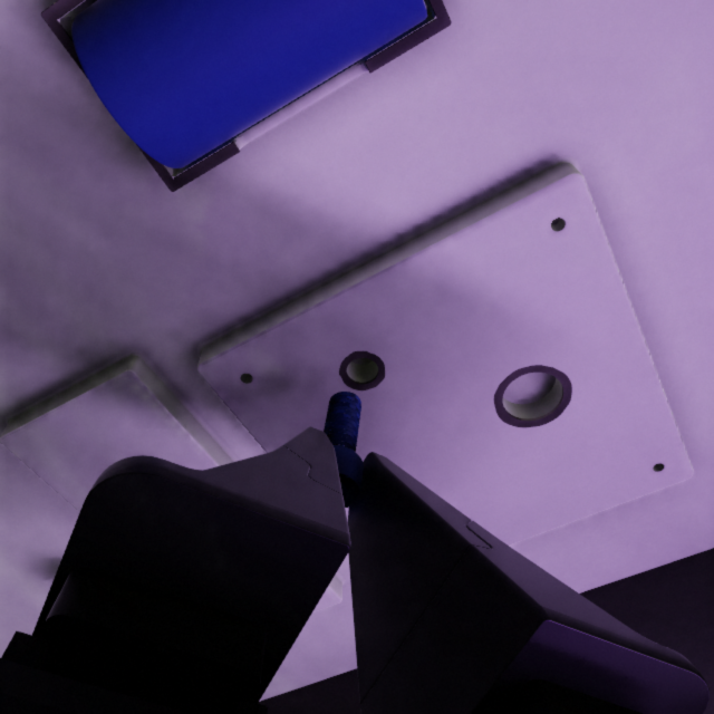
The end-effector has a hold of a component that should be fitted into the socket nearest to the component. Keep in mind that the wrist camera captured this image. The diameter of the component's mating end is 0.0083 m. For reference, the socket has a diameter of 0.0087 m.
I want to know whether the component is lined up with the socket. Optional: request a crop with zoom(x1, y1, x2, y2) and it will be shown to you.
zoom(260, 290, 450, 480)
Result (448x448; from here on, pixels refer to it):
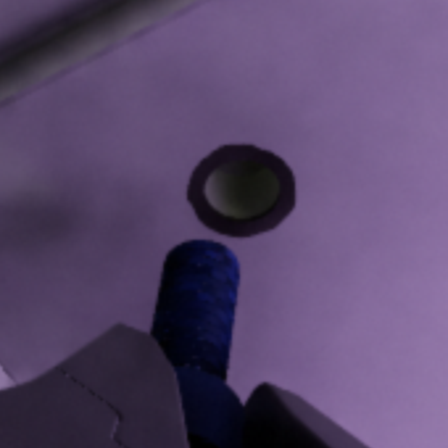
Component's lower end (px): [202, 267]
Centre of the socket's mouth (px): [242, 191]
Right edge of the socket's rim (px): [280, 190]
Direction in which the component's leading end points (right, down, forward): [0.10, -0.63, 0.77]
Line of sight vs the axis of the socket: 34.4 degrees
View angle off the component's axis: 43.7 degrees
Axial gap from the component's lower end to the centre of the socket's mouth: 15.3 mm
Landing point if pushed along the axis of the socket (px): [202, 187]
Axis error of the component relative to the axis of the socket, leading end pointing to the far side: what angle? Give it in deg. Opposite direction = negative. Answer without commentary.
-6.0
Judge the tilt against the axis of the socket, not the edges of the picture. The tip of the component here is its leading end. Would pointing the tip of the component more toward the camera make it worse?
Yes
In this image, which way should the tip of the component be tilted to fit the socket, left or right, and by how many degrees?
Left, 6.5 degrees
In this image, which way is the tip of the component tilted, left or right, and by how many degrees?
Right, 6.5 degrees
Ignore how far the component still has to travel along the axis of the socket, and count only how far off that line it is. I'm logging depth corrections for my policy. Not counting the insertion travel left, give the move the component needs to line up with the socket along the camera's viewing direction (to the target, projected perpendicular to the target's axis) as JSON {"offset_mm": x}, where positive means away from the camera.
{"offset_mm": 0.7}
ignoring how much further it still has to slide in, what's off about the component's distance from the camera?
it's too close
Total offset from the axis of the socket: 4.7 mm
